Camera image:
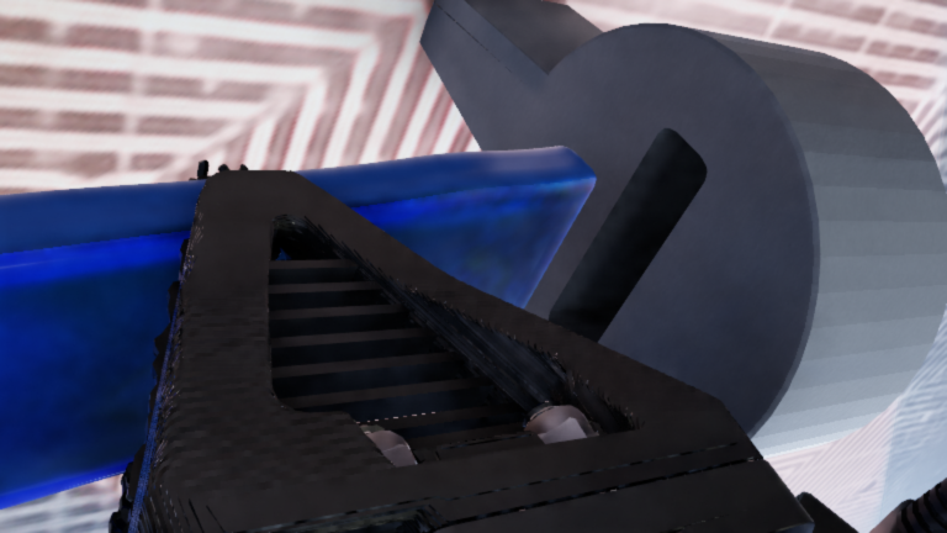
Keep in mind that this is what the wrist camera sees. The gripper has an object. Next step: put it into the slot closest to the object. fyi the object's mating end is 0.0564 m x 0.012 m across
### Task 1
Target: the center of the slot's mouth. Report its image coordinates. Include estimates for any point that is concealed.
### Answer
(619, 252)
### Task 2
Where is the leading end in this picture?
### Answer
(531, 259)
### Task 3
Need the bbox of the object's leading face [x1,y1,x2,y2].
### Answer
[469, 142, 604, 362]
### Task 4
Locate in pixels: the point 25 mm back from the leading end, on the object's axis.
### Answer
(443, 276)
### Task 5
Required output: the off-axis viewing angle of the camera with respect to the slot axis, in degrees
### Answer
45°
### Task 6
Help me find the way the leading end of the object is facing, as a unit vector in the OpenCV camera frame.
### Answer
[0.73, -0.14, 0.67]
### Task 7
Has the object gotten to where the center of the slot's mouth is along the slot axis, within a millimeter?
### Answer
No
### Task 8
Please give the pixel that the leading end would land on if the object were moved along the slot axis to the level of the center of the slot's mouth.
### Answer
(611, 257)
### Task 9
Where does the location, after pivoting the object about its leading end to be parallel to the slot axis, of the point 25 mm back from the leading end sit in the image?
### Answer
(433, 261)
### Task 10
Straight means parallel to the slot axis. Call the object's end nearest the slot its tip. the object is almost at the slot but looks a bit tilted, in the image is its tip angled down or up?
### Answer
its tip is angled up.
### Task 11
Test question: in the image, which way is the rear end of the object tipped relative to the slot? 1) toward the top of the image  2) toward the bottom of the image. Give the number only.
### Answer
2
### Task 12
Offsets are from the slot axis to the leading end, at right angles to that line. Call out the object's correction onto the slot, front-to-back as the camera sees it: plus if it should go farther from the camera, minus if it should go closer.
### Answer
-2.8 mm
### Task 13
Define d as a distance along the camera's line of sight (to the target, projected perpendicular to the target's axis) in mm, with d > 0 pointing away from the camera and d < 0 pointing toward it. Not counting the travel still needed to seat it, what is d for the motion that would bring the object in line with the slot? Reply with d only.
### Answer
-2.8
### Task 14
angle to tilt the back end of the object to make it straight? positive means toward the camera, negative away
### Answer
-7°
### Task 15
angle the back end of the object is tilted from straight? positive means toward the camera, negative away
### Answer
+7°
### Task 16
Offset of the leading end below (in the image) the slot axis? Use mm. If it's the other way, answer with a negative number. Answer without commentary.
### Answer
+0.9
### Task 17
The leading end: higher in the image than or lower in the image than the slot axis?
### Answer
Lower
